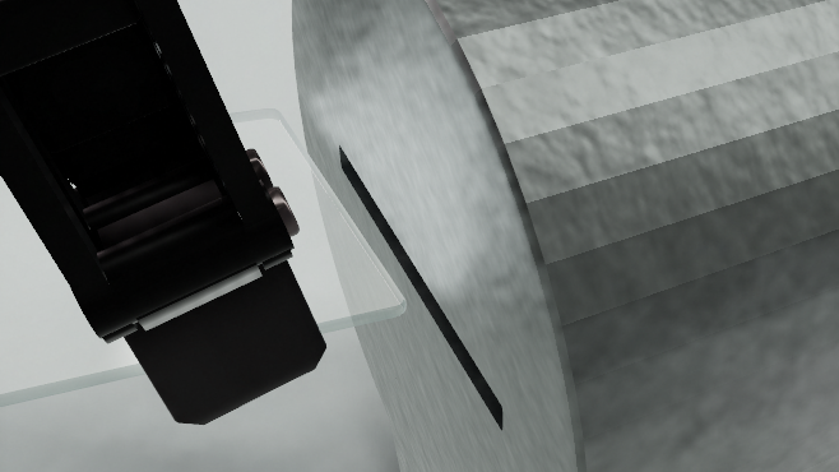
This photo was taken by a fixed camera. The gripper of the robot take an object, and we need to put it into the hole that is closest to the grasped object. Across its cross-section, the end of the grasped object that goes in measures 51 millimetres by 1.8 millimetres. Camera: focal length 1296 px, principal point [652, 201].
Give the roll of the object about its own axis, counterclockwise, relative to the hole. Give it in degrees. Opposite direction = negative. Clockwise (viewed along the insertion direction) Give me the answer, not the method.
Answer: +4
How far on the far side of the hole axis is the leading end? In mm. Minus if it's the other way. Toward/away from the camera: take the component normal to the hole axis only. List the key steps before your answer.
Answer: Leading end at [338, 200], hole at [412, 274]
Gap along the axis ≈ 2.5 mm
Pushed straight in, it lands at [356, 195]
Its miss has a component of 31.5 px away from the camera
Scale that way ≈ 1.81 px/mm
Offset = 31.5 / 1.81 = 17.4 mm
Final answer: +17.4
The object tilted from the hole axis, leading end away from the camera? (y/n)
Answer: yes
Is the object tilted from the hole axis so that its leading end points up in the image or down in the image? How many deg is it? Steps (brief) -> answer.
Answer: Leading end at [338, 200]
30 mm back along its center line: [107, 241]
If it were straight, that would be at [110, 264]
The difference has a component of 22.6 px up in the image
At about 7.92 px/mm, that's 22.6 / 7.92 = 2.9 mm
Its tail end leans asin(2.9 / 30) = 6° that way, so its leading end points down in the image
Final answer: 6 degrees down
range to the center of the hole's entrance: 16.7 cm
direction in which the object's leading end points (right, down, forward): [0.84, -0.17, 0.51]
